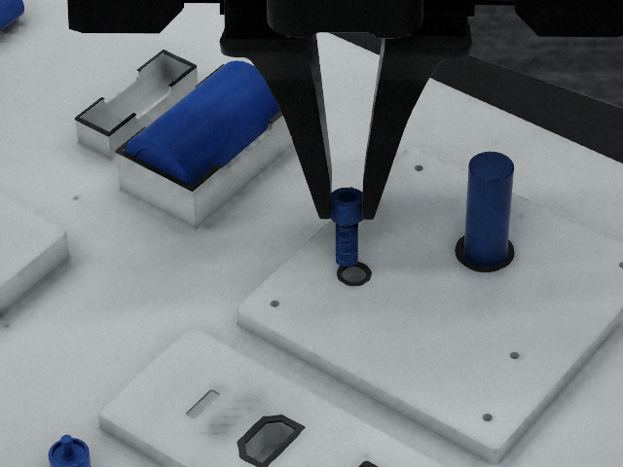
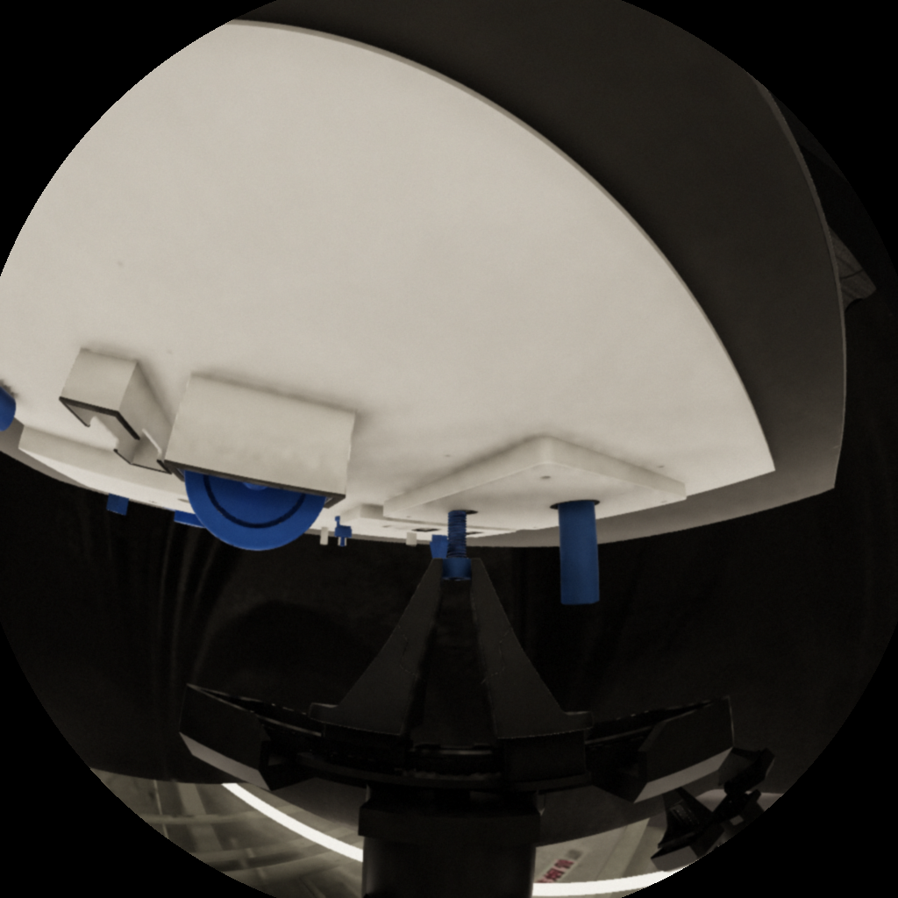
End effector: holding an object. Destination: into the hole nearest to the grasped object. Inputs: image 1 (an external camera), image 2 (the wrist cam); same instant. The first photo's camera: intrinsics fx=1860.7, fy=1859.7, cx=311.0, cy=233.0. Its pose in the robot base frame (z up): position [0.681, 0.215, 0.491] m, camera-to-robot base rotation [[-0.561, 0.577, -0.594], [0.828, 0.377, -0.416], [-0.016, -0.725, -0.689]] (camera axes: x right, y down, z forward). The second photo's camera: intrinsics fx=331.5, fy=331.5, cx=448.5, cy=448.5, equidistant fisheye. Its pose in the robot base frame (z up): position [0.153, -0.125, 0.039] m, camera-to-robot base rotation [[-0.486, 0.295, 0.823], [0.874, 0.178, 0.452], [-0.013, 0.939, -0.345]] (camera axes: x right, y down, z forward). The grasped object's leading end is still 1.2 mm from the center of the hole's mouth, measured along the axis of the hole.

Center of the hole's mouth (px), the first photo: [354, 273]
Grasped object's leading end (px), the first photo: [346, 261]
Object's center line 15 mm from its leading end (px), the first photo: [347, 227]
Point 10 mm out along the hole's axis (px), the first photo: [354, 253]
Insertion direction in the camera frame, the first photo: [0.02, 0.72, 0.69]
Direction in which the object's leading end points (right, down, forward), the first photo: [0.00, 0.81, 0.58]
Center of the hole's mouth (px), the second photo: [463, 512]
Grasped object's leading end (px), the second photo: [457, 513]
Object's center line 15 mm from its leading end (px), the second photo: [457, 547]
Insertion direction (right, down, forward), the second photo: [0.01, -0.94, 0.34]
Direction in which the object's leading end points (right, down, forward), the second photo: [0.01, -0.88, 0.47]
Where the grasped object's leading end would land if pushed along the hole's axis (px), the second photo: [457, 510]
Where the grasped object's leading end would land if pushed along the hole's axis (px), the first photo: [346, 263]
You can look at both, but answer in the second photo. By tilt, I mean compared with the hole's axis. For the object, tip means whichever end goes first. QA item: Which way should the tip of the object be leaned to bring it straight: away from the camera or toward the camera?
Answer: The tip should be leaned 8° toward the camera.
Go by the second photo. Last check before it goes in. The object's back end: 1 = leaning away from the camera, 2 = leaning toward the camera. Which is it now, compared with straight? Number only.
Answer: 2
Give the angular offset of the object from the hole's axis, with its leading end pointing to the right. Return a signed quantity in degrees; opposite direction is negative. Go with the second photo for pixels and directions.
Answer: 0
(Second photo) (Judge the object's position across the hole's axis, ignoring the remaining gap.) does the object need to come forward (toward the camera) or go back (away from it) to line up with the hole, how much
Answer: back, 5 mm
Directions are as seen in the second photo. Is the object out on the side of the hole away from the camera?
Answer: No
